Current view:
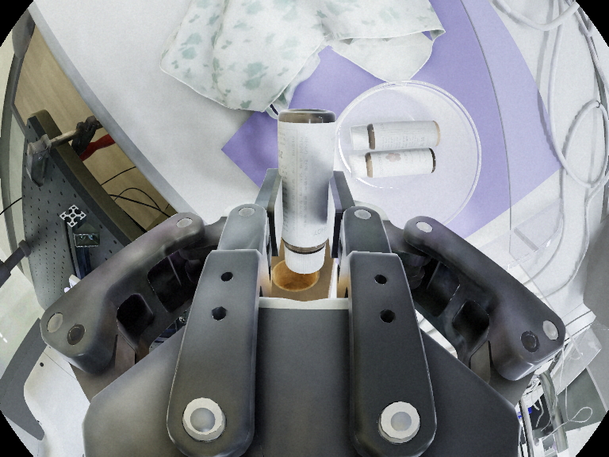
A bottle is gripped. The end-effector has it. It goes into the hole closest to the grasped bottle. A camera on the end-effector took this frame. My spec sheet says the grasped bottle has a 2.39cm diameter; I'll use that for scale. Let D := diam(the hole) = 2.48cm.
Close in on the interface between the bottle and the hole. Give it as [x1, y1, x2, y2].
[180, 90, 420, 330]
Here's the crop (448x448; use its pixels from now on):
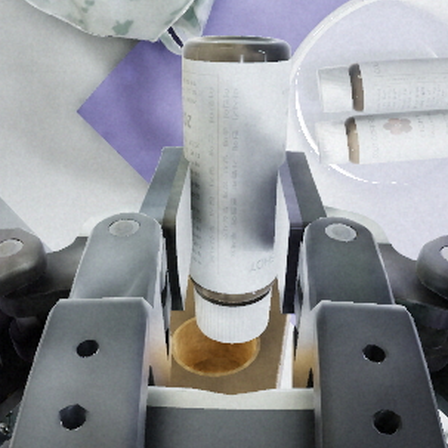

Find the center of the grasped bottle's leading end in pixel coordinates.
(232, 320)

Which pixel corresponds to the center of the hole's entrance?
(215, 342)

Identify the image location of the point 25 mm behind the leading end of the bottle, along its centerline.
(233, 247)

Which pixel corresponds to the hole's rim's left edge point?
(174, 343)

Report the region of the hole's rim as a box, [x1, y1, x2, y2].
[174, 315, 256, 373]

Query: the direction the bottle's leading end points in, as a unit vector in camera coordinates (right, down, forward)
[-0.01, 0.84, 0.54]

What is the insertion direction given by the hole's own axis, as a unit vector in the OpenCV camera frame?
[0.01, 0.83, 0.56]

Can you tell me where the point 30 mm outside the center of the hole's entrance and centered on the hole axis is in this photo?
(211, 260)

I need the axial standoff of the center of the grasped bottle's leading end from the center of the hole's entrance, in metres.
0.0078

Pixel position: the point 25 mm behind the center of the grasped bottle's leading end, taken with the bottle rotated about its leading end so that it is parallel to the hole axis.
(231, 248)

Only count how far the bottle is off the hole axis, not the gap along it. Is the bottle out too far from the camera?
Yes

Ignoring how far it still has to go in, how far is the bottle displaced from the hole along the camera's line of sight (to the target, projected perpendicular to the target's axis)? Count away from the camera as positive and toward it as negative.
+1.3 mm

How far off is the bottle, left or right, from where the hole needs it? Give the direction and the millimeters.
5.2 mm right

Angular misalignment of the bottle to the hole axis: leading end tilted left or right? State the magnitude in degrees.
1 deg left

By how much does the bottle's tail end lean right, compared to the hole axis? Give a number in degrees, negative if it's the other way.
1

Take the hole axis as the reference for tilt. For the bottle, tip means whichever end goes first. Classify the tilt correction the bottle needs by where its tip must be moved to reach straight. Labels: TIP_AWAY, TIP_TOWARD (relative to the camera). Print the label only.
TIP_AWAY

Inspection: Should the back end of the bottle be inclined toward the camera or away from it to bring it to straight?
The back end should be inclined 2° toward the camera.
